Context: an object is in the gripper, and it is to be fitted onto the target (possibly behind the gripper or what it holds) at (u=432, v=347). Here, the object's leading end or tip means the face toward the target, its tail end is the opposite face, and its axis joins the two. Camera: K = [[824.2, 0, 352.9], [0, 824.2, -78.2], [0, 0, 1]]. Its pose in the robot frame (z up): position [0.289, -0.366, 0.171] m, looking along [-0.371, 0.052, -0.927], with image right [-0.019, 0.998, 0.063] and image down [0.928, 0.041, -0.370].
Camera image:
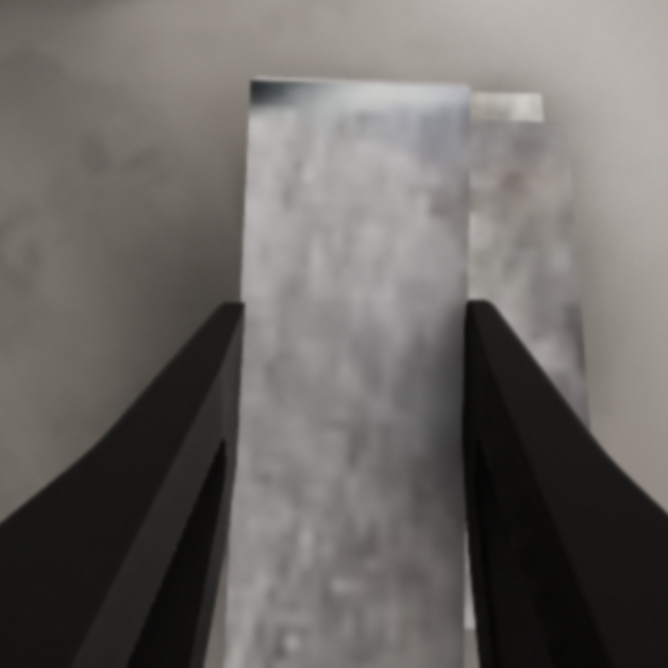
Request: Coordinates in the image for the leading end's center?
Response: x=352, y=362
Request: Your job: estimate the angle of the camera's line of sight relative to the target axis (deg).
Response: 10
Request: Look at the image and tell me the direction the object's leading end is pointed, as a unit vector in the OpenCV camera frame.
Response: [0.02, 0.13, 0.99]
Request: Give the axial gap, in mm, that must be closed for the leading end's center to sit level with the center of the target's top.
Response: Can't tell exactly from nearly end-on: roughly 19 to 35 mm. A look from the side would help.
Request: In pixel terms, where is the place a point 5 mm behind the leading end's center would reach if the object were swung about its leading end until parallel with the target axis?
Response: x=355, y=367
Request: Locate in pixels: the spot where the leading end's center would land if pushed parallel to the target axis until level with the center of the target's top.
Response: x=343, y=342
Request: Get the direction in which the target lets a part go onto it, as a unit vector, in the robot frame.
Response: [0.00, 0.00, -1.00]
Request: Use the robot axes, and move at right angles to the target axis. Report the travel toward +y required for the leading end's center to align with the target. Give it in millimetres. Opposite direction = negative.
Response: 14.5
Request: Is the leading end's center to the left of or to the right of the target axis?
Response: left
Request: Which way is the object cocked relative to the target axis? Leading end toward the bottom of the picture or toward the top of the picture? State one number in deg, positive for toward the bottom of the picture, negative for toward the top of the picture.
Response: -14
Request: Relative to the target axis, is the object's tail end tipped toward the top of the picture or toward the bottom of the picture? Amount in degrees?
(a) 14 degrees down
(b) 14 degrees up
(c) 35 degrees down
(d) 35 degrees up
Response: a
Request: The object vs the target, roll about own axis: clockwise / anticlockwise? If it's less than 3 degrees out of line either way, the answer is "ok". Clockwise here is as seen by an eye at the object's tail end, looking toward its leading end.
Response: ok
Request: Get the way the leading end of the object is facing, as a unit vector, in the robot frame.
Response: [-0.25, 0.08, -0.97]
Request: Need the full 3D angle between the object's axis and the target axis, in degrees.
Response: 15
